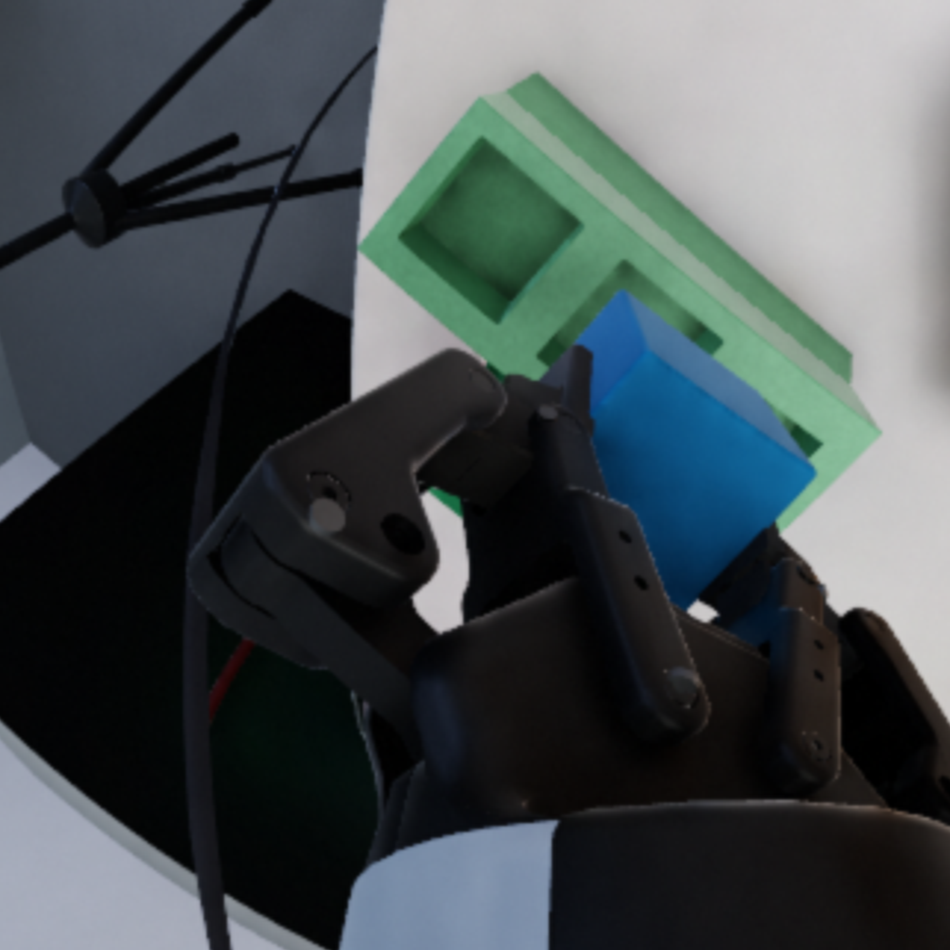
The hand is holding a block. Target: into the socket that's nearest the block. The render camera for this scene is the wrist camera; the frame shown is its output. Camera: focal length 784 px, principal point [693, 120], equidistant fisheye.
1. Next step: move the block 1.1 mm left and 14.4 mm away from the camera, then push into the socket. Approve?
Not yet. Swing the block's tail end 7° left, pivoting on its leading end. Then make that move, and push it straight in.
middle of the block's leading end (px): [631, 411]
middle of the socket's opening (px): [629, 350]
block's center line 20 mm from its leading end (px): [641, 444]
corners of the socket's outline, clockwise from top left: [623, 257], [725, 341], [636, 434], [534, 356]
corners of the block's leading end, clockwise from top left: [621, 285], [760, 391], [641, 521], [499, 426]
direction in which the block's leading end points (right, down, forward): [-0.19, -0.05, 0.98]
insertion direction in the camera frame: [-0.06, -0.07, 1.00]
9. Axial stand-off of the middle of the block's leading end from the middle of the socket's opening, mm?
Unclear at this size: about 76 to 107 mm. A closer look would settle it.
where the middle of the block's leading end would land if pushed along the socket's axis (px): [633, 313]
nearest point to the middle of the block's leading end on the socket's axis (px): [626, 458]
